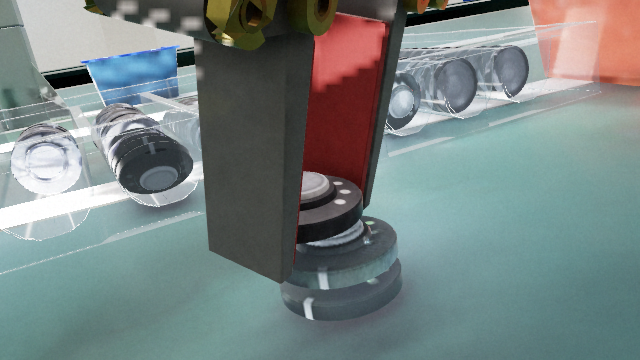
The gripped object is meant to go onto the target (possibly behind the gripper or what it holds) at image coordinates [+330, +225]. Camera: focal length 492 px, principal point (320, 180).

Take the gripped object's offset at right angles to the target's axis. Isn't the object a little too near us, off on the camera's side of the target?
No
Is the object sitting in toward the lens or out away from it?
out
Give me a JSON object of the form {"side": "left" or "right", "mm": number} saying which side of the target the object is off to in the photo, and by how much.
{"side": "left", "mm": 8.2}
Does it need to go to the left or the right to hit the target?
right
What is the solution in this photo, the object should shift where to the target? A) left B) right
B
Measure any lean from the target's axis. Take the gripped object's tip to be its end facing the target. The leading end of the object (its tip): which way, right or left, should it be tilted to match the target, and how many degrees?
Right, 4°
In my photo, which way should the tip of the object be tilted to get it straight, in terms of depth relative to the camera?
Toward the camera
